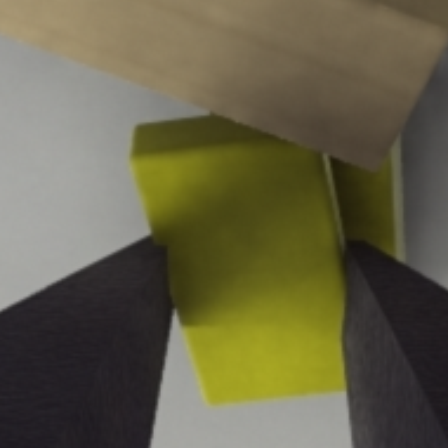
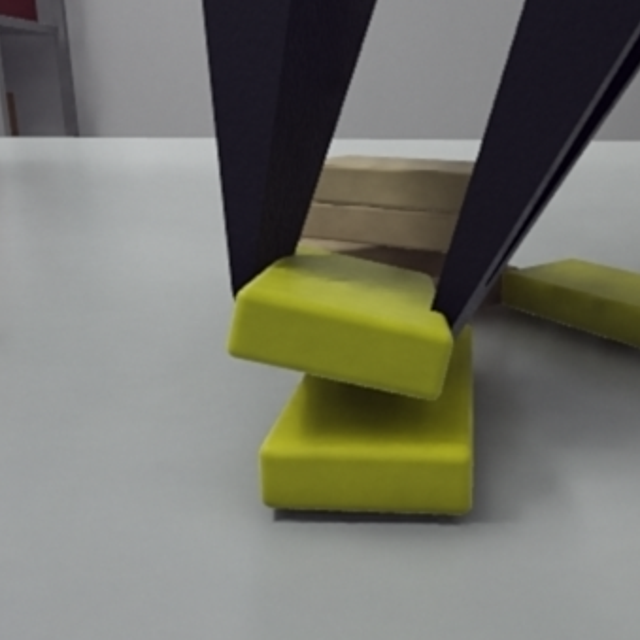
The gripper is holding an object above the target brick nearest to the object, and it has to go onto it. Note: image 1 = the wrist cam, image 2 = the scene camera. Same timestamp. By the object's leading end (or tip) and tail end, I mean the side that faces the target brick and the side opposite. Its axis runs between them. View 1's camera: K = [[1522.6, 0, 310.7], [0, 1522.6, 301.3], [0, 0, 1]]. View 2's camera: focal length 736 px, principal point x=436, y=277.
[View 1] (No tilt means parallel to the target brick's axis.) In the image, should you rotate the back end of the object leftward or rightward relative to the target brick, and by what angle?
Leftward, 10.4°
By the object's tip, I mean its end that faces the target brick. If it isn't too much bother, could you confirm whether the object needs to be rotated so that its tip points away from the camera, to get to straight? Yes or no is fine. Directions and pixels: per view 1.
No
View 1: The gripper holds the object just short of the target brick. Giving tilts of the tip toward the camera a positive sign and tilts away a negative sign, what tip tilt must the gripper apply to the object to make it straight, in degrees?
+10.4°
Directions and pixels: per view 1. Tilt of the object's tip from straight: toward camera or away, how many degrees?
Away, 10.4°
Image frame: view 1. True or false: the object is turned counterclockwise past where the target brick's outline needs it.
True
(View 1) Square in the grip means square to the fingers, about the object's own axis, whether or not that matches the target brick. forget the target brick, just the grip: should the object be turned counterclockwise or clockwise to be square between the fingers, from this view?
clockwise
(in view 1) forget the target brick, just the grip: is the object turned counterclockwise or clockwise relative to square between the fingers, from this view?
counterclockwise
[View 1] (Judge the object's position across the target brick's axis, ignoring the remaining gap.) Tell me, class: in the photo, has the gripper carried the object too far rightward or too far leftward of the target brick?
It has carried it too far leftward.
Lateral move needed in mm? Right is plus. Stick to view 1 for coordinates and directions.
5.0 mm
